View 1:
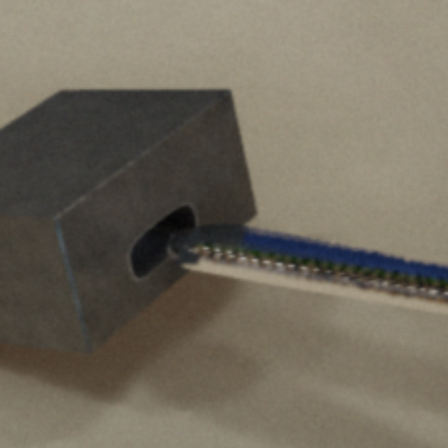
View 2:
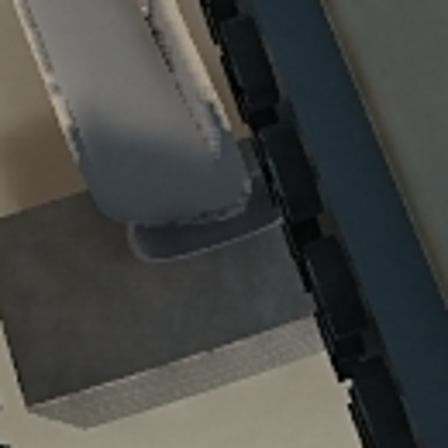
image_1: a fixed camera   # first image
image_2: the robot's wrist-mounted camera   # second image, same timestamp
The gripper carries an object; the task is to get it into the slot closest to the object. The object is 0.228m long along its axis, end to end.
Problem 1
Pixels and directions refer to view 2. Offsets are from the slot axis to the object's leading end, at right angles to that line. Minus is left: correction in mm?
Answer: 3.9 mm
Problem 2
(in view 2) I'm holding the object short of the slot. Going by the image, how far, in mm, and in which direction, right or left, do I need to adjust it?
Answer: 3.9 mm, right
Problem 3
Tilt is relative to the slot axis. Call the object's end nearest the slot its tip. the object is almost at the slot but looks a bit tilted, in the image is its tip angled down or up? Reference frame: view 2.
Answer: its tip is angled down.
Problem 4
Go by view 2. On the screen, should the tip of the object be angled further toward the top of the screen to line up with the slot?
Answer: Yes
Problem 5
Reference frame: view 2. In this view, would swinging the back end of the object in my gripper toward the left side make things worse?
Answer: Yes
